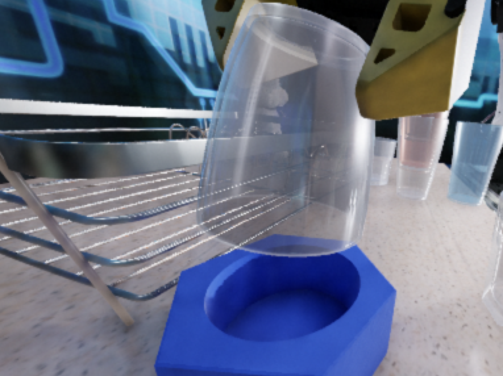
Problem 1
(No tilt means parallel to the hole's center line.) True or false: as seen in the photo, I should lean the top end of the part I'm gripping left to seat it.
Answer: True

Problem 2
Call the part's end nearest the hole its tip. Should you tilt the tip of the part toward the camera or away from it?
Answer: away
